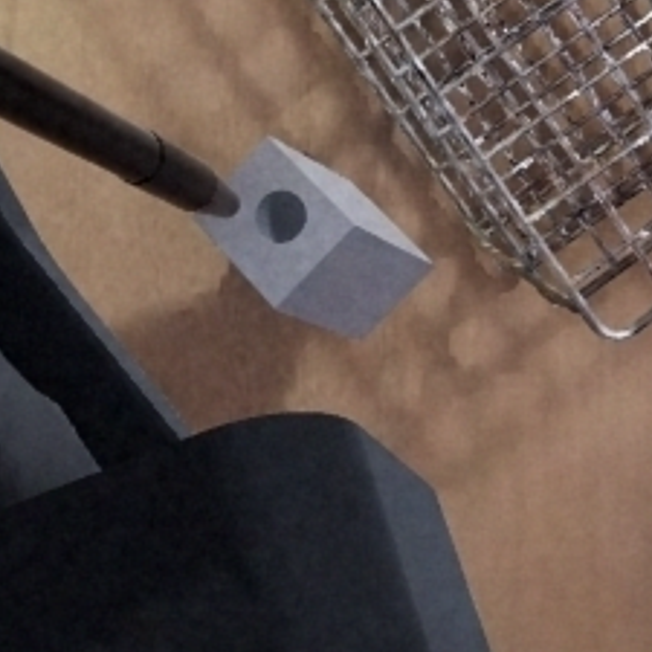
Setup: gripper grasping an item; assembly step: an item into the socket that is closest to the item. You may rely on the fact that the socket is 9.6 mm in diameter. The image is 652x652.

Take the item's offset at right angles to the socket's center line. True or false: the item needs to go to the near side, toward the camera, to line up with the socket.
False

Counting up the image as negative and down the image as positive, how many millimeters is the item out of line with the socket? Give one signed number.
+2.1 mm

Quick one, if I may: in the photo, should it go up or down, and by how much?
Up, 2.1 mm

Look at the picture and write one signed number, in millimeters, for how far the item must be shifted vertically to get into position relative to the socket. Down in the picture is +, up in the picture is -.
-2.1 mm

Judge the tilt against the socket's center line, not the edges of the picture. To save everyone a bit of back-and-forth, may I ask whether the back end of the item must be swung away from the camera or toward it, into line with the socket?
Away
